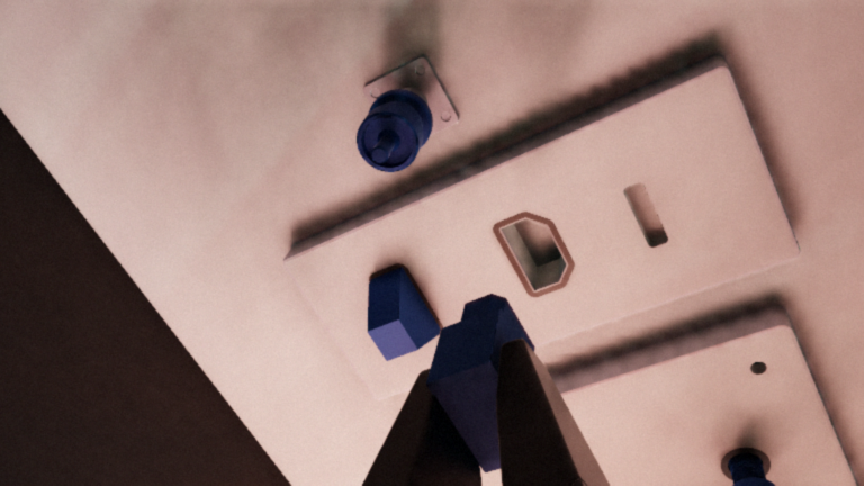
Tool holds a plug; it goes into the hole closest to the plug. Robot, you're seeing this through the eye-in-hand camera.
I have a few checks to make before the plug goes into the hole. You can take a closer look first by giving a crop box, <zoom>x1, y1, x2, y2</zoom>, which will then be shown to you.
<zoom>360, 106, 740, 486</zoom>
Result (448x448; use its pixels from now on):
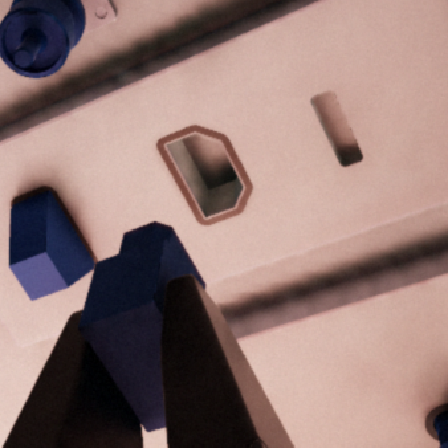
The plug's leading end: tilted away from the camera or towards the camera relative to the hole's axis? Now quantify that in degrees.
1 degree towards
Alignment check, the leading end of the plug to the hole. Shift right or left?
Right
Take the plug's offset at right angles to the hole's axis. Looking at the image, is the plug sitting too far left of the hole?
Yes
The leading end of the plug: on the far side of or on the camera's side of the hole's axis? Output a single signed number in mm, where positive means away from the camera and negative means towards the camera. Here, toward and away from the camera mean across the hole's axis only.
-3.2
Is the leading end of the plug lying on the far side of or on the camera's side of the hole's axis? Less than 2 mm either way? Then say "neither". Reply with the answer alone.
Camera's side
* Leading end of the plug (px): (167, 263)
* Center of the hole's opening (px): (208, 173)
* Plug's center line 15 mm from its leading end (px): (158, 320)
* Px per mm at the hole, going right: 4.9
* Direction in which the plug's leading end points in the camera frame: [0.18, -0.48, 0.86]
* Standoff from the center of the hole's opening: 38.8 mm
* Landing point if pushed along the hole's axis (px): (184, 156)
